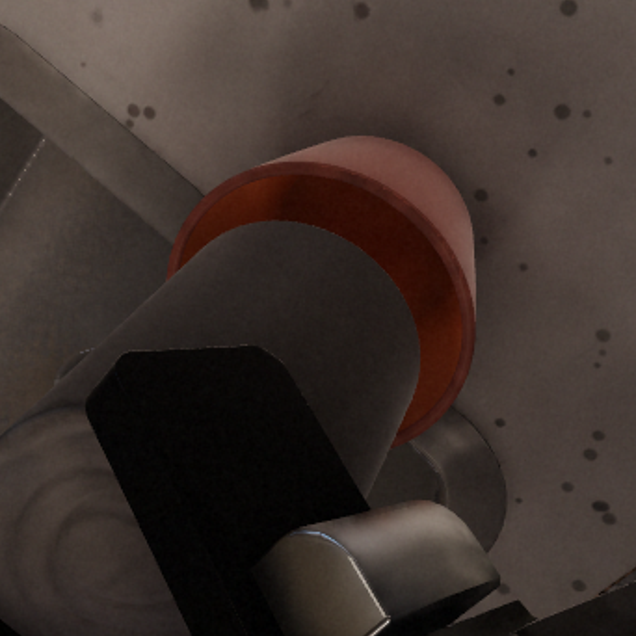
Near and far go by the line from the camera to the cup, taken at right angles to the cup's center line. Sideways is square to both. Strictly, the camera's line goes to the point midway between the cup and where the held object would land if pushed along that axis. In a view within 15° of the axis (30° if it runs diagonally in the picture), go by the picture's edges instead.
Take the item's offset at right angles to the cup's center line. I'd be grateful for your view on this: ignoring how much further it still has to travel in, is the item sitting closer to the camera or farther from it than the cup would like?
closer
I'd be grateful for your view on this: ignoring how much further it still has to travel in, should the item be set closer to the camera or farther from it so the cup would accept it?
farther
